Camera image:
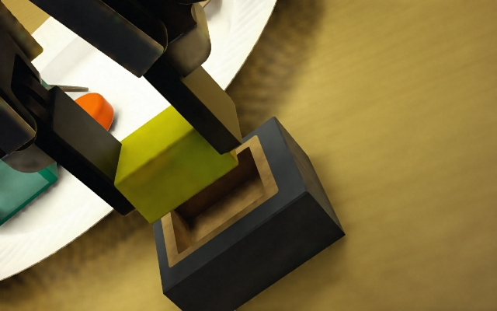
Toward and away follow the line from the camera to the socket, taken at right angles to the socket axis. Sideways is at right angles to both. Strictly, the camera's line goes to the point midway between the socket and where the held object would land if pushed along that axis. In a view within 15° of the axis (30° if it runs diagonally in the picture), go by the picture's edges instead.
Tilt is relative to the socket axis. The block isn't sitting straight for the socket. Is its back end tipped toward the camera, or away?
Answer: Away
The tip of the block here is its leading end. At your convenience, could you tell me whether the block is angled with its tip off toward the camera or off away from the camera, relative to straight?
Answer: Toward
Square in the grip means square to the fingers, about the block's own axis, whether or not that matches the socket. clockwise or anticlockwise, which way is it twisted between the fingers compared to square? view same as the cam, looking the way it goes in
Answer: anticlockwise
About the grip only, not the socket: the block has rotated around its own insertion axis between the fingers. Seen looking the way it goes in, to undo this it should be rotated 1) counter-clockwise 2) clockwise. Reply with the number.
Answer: 2
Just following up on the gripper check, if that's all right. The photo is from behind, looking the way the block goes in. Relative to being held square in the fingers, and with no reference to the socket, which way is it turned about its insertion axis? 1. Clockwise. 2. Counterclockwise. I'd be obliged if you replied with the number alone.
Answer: 2
